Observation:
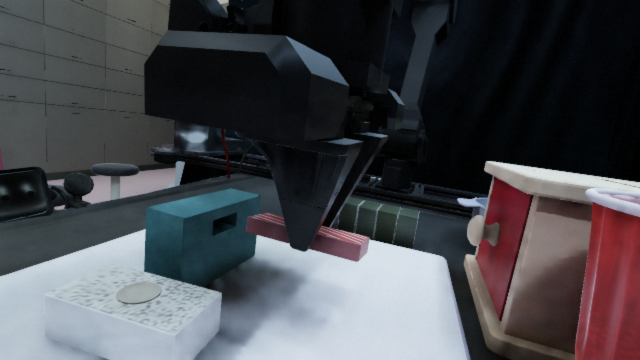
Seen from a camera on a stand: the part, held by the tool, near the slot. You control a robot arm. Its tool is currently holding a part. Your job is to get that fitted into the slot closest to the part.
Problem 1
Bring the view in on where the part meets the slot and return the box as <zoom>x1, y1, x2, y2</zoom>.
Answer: <zoom>120, 90, 380, 350</zoom>
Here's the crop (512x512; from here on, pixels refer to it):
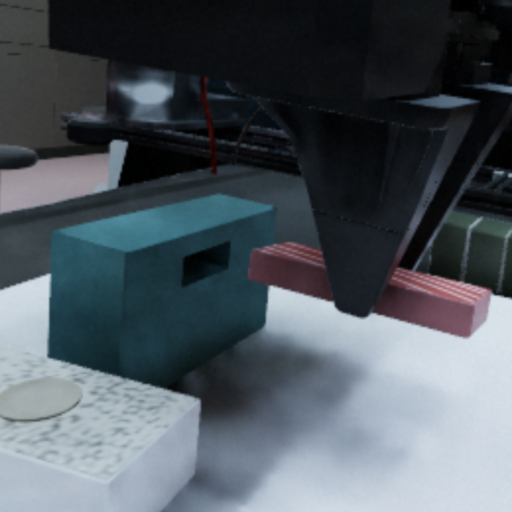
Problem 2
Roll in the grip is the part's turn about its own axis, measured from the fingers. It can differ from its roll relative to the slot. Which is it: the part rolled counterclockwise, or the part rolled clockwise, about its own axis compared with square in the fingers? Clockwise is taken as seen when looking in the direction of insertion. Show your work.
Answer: Across its leading end, its midline runs from (267, 273) to (271, 244)
Square in the fingers, that would run from (268, 273) to (269, 245)
So it's rolled about 10° clockwise
=> clockwise
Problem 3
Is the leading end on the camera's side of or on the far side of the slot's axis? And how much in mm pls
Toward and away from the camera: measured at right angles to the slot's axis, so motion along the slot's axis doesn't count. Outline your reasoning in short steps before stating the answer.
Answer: Leading end at (269, 259), slot at (207, 263)
Gap along the axis ≈ 22.5 mm
Pushed straight in, it lands at (214, 245)
Its miss has a component of 1.7 px away from the camera
Scale that way ≈ 1.63 px/mm
Offset = 1.7 / 1.63 = 1.0 mm
=> 1.0 mm to the far side
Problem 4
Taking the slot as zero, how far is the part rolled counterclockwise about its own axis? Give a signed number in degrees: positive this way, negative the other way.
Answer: -6
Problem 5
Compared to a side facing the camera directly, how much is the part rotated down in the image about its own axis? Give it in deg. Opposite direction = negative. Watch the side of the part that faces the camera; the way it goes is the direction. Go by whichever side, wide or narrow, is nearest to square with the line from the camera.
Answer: 15
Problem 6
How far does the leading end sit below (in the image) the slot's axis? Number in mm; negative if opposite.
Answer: -6.6
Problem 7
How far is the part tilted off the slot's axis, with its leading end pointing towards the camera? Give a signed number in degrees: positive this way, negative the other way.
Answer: -1
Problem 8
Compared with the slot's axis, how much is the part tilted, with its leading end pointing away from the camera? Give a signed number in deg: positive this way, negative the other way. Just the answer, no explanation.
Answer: 1
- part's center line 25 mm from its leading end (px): (333, 275)
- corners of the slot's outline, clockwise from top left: (183, 256), (230, 240), (228, 268), (181, 287)
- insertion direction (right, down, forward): [-0.93, -0.18, 0.34]
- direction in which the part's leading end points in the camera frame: [-0.92, -0.17, 0.36]
